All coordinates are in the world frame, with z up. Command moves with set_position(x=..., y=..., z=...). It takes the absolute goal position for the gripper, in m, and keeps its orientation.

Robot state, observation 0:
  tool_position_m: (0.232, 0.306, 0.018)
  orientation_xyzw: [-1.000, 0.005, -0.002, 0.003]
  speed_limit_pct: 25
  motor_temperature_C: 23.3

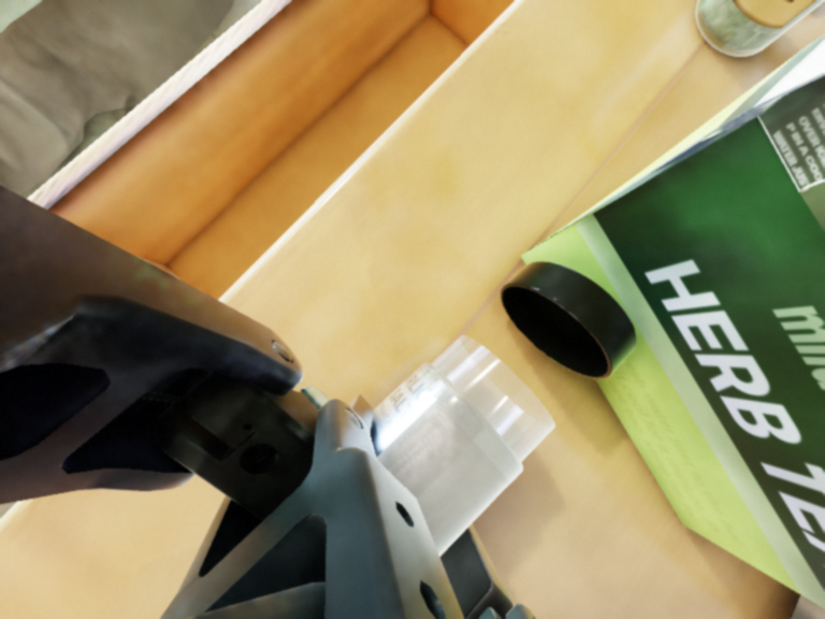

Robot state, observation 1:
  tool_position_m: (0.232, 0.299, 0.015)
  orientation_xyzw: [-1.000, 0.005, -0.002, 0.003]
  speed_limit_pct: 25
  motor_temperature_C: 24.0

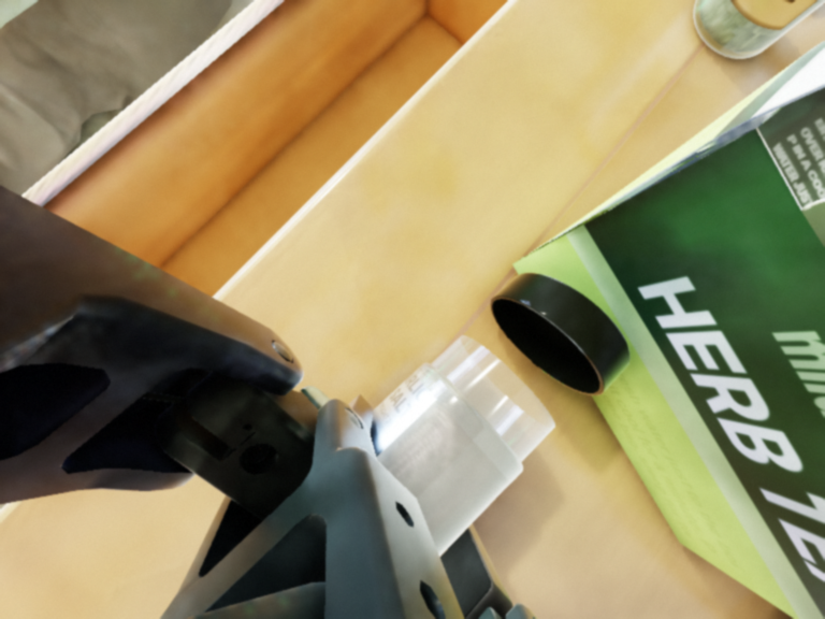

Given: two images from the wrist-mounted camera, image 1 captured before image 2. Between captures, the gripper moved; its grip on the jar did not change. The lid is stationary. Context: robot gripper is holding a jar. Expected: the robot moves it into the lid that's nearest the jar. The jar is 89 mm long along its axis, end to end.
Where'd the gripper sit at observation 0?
(0.232, 0.306, 0.018)
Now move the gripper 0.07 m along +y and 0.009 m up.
set_position(x=0.232, y=0.369, z=0.024)
